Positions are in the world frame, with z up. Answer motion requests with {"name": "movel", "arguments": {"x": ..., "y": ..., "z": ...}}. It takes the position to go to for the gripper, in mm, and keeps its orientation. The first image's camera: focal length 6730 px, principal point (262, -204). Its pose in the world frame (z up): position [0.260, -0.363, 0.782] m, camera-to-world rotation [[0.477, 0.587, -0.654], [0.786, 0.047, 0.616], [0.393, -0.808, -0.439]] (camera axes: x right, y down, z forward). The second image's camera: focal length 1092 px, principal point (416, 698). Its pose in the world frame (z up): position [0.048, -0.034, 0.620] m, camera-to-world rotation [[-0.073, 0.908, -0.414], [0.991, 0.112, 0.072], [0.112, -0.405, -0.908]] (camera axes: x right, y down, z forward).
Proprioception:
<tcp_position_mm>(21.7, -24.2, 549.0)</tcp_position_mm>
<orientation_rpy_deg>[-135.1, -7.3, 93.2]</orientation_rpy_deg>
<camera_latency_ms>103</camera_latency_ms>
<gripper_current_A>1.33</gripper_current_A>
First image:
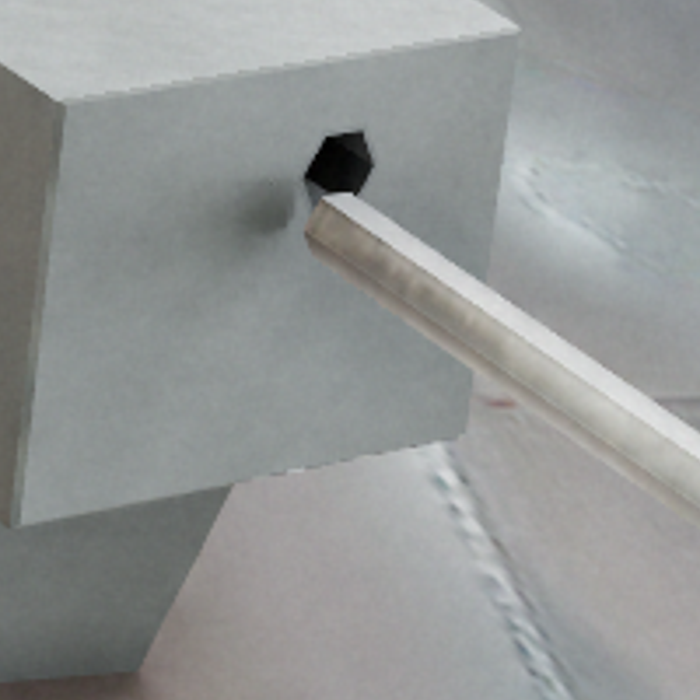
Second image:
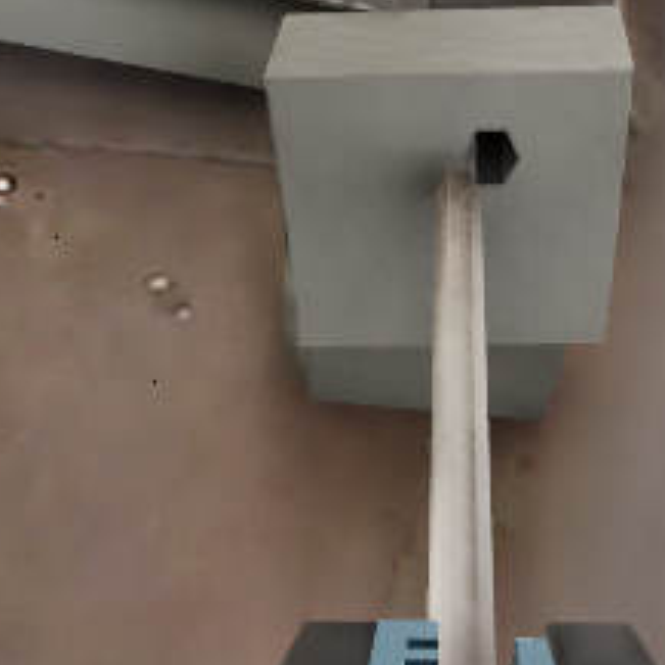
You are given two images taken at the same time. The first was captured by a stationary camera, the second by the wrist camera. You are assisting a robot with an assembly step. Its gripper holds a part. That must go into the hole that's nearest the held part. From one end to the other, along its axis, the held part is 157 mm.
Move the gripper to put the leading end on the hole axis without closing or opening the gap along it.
{"name": "movel", "arguments": {"x": 21.0, "y": -20.5, "z": 551.4}}
